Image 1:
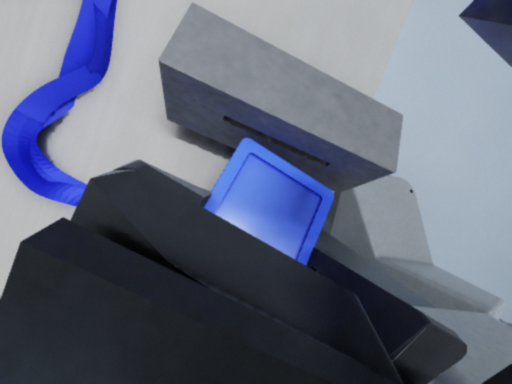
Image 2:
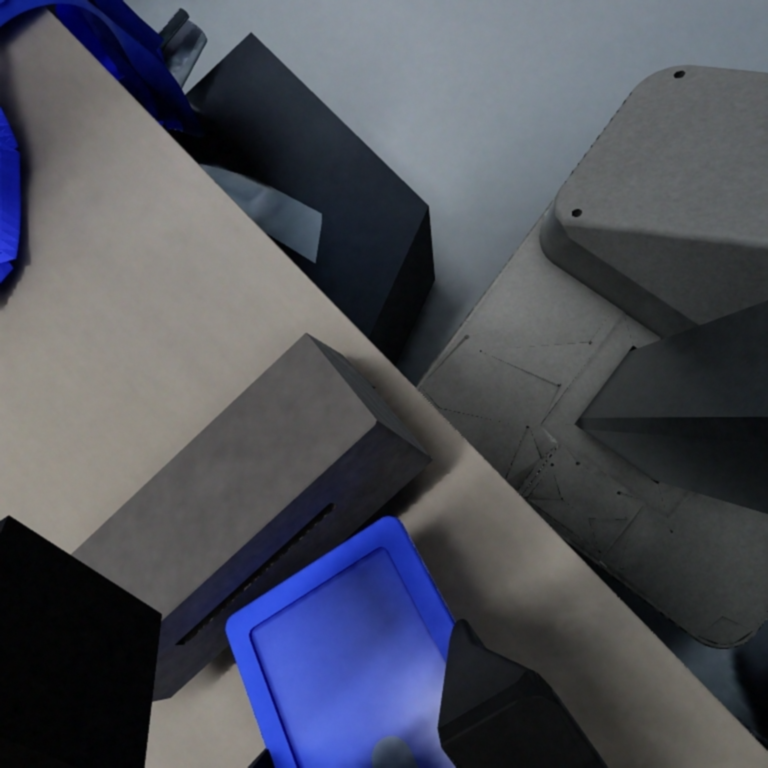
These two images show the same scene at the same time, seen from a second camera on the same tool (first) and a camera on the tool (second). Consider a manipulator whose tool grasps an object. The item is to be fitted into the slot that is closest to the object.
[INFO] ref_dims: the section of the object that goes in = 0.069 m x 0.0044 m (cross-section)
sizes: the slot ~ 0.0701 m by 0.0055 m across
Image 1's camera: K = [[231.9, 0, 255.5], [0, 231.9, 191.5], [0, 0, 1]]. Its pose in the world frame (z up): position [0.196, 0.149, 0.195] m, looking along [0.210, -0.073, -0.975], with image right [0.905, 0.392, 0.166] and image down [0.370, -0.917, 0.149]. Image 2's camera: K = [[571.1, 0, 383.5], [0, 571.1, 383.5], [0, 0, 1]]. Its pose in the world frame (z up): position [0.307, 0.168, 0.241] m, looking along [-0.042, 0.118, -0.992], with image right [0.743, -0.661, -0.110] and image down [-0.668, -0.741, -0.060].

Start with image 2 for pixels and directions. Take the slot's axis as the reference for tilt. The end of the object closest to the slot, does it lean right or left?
It leans right.
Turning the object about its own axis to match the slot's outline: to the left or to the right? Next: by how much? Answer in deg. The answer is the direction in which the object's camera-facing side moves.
1° left
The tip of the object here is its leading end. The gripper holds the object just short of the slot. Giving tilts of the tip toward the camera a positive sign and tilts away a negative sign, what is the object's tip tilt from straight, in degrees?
+6°
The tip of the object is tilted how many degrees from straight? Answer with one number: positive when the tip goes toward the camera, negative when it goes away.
+6°
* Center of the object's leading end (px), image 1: (291, 165)
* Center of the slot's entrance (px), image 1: (278, 142)
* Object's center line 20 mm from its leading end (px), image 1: (277, 192)
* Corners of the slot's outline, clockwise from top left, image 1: (224, 115), (330, 163), (325, 166), (222, 120)
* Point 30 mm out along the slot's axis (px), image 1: (264, 187)
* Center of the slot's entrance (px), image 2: (256, 575)
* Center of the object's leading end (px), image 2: (308, 566)
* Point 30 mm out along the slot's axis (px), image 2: (301, 657)
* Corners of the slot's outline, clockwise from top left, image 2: (173, 645), (330, 502), (338, 504), (185, 644)
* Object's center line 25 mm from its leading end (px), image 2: (340, 641)
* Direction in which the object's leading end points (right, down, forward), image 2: [-0.46, -0.77, 0.45]
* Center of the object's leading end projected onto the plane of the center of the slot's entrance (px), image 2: (296, 548)
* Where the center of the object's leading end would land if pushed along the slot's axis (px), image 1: (293, 155)
